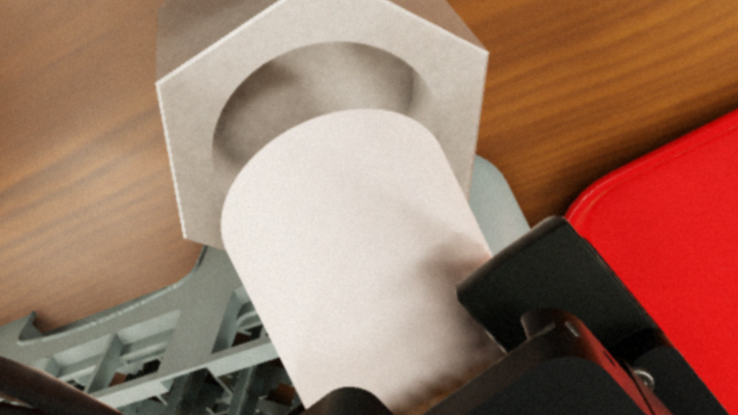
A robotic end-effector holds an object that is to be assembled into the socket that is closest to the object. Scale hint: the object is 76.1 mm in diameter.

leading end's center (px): [336, 206]
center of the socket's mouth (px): [329, 150]
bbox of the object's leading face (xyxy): [220, 107, 445, 287]
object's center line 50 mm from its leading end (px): [394, 325]
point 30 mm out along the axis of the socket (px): [346, 202]
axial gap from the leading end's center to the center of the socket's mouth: 24 mm
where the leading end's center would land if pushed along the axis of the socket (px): [324, 166]
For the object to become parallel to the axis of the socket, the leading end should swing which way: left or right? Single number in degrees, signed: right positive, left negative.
6
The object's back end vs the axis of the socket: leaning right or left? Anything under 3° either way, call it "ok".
right
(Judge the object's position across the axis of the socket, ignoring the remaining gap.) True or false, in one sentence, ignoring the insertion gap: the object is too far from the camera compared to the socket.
True, it is too far from the camera.
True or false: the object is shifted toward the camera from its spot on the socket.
False
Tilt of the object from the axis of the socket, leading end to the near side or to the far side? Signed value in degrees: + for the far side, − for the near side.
-8
